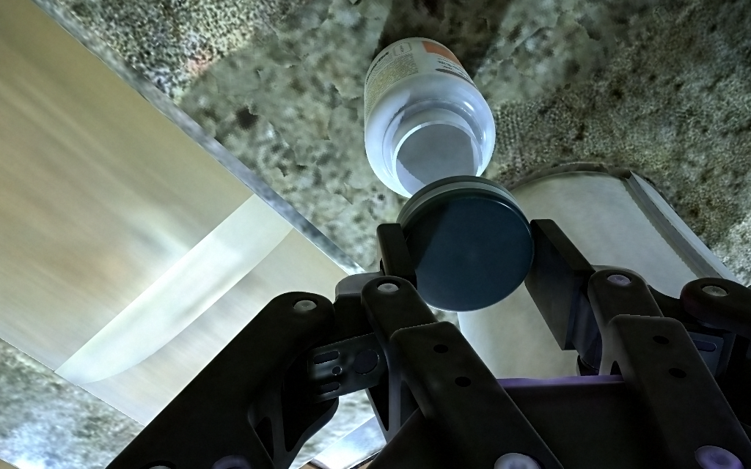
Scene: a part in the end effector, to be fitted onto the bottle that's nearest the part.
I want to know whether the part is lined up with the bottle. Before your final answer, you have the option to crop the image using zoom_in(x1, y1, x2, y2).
zoom_in(320, 10, 600, 290)
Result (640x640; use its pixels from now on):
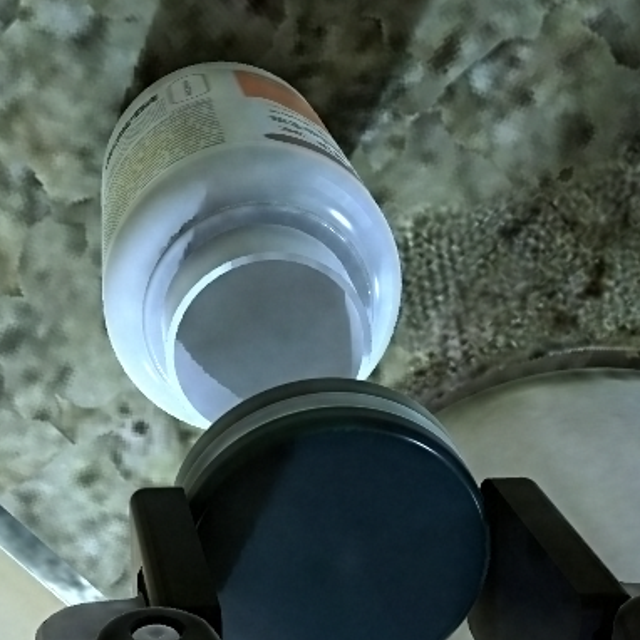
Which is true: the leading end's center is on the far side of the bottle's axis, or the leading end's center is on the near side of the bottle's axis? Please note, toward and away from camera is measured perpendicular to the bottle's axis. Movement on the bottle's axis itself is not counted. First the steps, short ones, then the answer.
Leading end at [317, 514], bottle at [268, 351]
Gap along the axis ≈ 34.3 mm
Pushed straight on, it lands at [285, 408]
Its miss has a component of 59.2 px to the far side
Scale that way ≈ 5.89 px/mm
Offset = 59.2 / 5.89 = 10.1 mm
=> Far side
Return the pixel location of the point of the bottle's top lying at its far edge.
[295, 440]
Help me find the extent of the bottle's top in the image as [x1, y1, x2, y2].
[165, 251, 372, 444]
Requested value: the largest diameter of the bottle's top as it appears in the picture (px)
209 px
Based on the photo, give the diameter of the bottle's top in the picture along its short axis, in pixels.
189 px
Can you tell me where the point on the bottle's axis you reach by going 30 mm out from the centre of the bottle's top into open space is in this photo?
[294, 436]
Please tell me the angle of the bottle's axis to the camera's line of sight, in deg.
23 deg
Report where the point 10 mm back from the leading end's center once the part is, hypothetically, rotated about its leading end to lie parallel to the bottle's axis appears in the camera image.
[329, 552]
